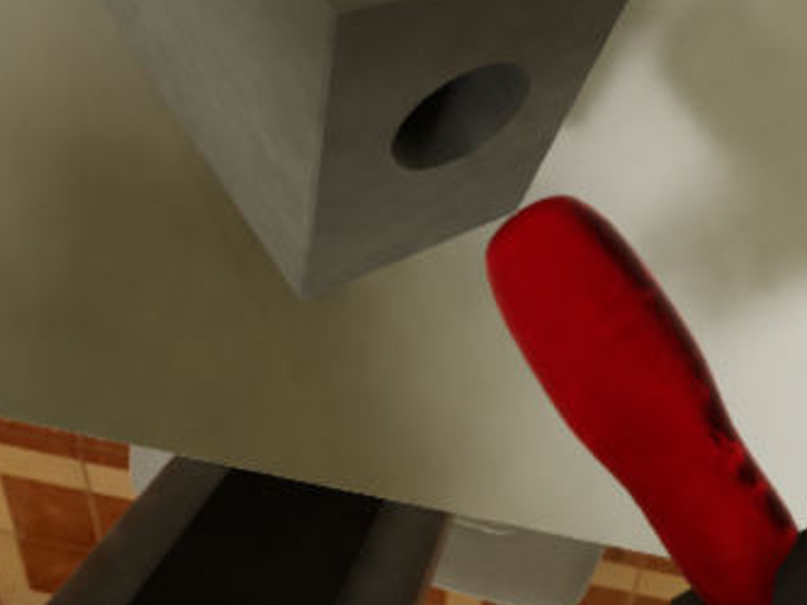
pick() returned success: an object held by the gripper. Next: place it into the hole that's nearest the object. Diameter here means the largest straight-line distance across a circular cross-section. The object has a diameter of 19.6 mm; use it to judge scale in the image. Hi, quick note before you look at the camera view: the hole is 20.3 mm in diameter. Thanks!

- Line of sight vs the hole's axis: 66°
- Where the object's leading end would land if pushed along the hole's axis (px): (455, 112)
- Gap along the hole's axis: 15 mm
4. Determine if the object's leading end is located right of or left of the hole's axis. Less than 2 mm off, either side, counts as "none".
none
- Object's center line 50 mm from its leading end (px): (740, 548)
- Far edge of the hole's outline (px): (480, 146)
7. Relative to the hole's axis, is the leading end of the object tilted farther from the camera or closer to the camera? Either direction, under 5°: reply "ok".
ok
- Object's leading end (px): (522, 215)
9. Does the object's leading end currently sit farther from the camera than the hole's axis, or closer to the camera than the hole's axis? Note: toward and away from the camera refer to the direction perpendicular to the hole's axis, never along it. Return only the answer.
Closer
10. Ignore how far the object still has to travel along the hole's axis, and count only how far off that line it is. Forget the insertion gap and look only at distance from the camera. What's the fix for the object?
Move it away from the camera.
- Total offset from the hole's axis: 3 mm
